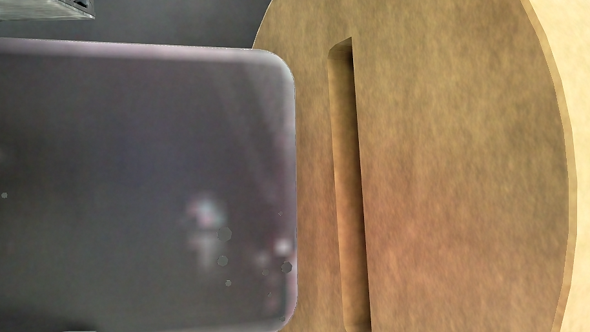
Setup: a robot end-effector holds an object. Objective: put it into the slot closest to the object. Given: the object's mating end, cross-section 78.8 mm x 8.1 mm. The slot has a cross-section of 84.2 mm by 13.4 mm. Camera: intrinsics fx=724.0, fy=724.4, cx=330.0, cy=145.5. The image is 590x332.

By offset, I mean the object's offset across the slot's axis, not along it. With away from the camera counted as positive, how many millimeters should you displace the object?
-9 mm
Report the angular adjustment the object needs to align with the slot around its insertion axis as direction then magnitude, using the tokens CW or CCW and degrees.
CCW 6
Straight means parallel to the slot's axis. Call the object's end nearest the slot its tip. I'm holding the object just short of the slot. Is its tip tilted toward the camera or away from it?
Toward the camera.
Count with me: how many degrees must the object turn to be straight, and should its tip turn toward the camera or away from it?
12 degrees, away from the camera.
